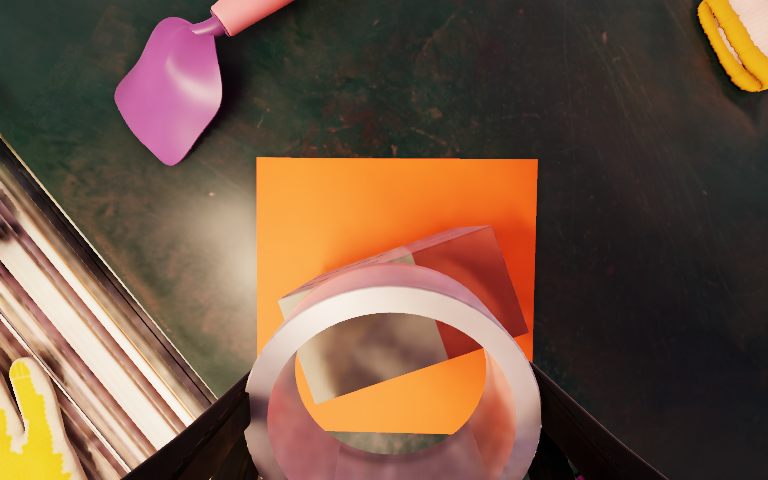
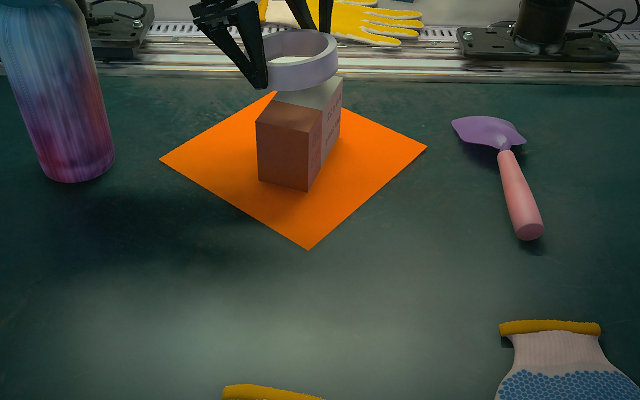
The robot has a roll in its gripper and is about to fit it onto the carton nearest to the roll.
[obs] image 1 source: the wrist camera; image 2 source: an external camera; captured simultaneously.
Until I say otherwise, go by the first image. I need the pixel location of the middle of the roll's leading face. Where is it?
[390, 373]
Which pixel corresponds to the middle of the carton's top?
[402, 316]
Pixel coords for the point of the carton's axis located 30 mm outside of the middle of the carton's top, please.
[406, 344]
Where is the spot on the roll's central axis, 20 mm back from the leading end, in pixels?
[391, 417]
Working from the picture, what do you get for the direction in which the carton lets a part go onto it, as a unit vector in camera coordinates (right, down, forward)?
[0.02, -0.03, 1.00]
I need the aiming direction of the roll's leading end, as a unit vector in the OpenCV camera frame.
[0.01, -0.17, 0.98]
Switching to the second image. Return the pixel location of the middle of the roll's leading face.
[293, 70]
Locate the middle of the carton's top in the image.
[301, 97]
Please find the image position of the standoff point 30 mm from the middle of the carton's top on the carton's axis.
[301, 69]
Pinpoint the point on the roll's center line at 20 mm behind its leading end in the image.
[290, 50]
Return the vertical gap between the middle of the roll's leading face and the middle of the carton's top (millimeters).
21 mm
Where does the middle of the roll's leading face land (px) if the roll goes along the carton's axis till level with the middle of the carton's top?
[293, 90]
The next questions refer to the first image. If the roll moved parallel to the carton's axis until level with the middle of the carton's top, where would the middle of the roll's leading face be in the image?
[390, 349]
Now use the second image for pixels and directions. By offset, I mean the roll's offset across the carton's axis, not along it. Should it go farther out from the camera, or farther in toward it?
Farther in toward the camera, 14 mm.
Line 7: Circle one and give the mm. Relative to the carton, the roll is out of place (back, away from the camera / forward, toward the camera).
Back, away from the camera, 14 mm
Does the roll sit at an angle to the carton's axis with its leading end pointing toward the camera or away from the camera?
Toward
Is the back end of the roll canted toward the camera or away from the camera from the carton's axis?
Away
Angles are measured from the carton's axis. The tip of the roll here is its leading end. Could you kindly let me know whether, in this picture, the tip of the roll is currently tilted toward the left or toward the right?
The tip is tilted toward the right.
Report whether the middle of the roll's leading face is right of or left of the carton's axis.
Left
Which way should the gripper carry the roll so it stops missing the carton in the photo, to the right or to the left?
It should carry it to the right.
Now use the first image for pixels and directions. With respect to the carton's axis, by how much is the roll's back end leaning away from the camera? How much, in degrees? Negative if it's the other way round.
8
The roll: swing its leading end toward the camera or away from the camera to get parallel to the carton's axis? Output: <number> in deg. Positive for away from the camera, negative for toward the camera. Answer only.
8
